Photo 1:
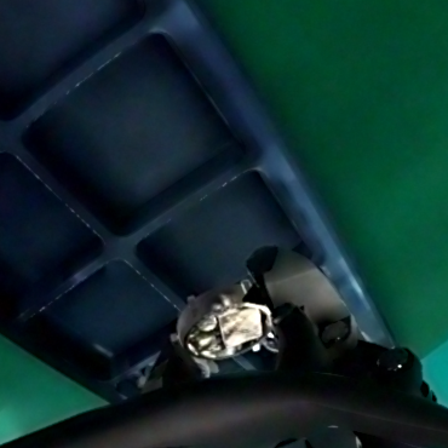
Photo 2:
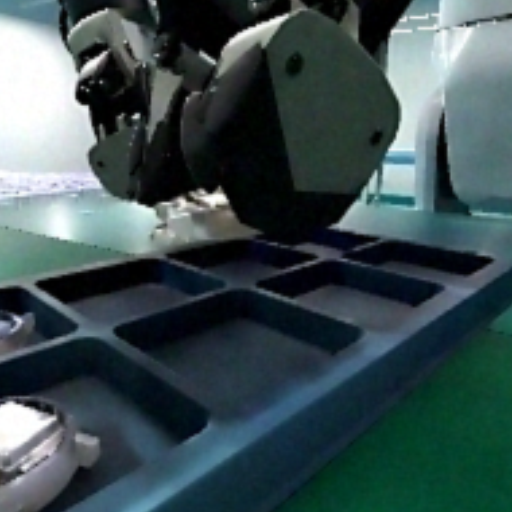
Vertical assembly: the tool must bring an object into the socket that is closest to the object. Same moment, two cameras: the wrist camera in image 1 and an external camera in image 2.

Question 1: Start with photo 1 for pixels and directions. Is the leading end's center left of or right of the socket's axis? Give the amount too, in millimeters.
Left, 11 mm
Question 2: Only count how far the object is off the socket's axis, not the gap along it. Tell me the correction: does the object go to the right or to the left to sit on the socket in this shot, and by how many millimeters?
To the right, 11 millimeters
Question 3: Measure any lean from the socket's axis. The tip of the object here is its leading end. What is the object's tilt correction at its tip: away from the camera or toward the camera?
The tip needs 8° away from the camera.
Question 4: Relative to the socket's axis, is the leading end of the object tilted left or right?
Left
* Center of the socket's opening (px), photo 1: (229, 252)
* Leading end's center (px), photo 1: (222, 313)
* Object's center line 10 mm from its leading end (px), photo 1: (229, 334)
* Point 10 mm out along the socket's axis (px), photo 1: (234, 267)
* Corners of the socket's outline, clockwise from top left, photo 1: (128, 248), (257, 164), (317, 257), (207, 323)
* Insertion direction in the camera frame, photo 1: [-0.25, -0.66, 0.71]
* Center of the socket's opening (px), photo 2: (239, 330)
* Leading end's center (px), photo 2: (228, 224)
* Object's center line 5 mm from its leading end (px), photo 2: (226, 209)
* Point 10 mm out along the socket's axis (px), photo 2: (239, 302)
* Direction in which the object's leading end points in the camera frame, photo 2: [0.10, 0.92, 0.39]
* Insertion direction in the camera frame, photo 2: [-0.01, 0.95, 0.30]
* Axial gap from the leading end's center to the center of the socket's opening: 34 mm
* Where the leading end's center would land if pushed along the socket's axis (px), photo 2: (229, 318)
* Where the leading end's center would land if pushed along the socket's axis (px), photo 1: (205, 258)
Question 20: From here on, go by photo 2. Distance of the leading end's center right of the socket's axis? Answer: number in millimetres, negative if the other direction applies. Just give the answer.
-3
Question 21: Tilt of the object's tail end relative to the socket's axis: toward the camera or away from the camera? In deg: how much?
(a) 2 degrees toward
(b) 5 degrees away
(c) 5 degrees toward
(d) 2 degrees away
c
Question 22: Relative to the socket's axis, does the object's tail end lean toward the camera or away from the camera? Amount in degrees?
Toward, 5 degrees
